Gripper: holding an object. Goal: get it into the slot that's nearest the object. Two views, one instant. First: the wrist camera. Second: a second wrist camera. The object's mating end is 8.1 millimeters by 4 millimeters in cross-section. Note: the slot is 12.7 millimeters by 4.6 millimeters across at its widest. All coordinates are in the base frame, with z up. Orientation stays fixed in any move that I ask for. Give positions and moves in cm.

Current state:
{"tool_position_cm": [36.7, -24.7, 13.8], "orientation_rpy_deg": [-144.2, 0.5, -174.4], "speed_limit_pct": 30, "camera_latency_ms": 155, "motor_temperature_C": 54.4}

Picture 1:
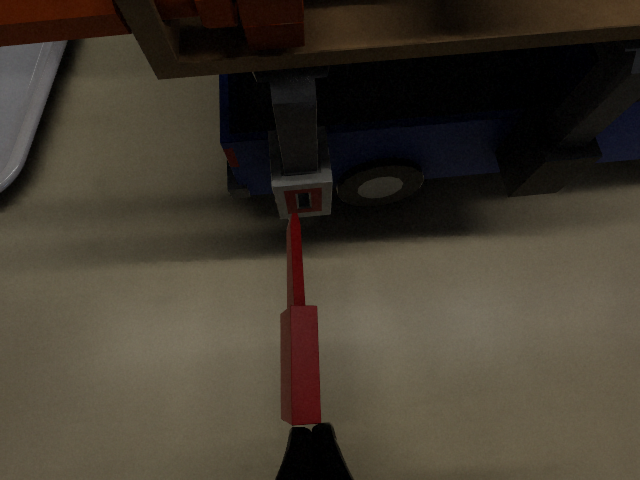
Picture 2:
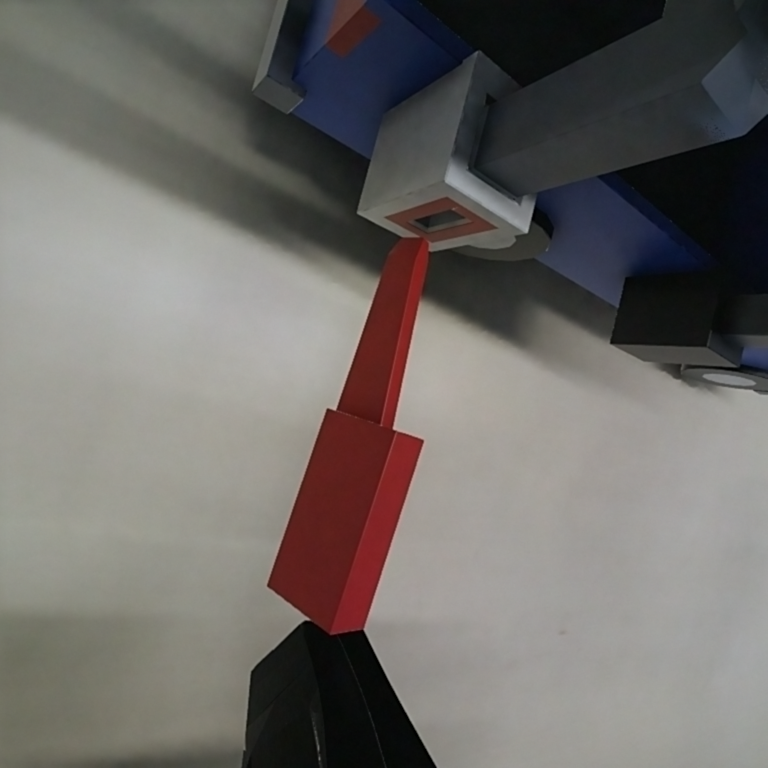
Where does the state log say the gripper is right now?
[36.7, -24.7, 13.8]

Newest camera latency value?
155 ms
